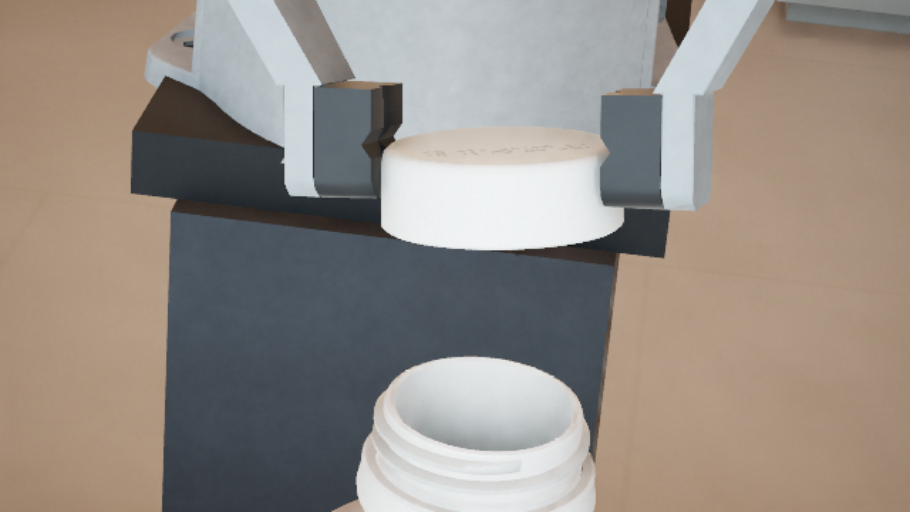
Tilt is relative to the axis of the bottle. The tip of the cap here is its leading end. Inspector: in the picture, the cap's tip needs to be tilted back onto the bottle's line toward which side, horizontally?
Left
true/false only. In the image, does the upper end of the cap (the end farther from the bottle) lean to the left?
true
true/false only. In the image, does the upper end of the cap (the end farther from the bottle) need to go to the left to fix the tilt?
false
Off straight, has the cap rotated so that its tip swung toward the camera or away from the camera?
Toward the camera
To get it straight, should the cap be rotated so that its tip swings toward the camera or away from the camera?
Away from the camera
